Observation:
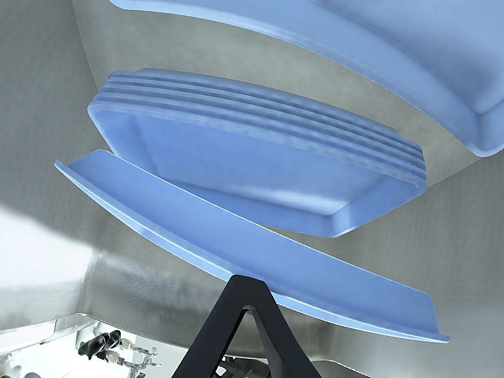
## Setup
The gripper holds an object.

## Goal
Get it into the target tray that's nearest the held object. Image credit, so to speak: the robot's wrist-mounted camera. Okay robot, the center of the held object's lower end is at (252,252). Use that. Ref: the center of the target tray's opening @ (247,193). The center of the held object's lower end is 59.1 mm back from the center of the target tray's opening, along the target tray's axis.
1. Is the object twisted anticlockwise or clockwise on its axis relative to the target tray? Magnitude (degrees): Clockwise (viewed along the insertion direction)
Anticlockwise, 3°
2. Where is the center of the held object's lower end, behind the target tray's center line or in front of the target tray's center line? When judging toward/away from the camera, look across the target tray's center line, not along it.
In front
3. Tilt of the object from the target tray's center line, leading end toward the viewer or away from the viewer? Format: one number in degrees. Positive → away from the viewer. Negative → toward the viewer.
2
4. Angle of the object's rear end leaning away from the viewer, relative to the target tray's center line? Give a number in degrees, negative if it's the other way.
-2
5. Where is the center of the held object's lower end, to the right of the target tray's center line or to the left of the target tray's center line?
Right
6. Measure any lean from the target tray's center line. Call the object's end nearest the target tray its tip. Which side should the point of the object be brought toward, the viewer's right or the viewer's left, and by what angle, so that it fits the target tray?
The viewer's left, 14°
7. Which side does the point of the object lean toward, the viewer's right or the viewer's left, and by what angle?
The viewer's right, 14°
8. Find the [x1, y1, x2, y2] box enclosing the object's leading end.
[96, 144, 436, 299]
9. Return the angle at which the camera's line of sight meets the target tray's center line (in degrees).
67°
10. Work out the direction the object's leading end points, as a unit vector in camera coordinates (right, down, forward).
[0.41, -0.81, 0.42]
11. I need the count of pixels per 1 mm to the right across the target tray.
1.0
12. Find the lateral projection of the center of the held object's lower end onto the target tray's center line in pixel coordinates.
(235,250)
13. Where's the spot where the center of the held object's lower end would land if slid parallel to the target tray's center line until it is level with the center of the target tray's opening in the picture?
(263,191)
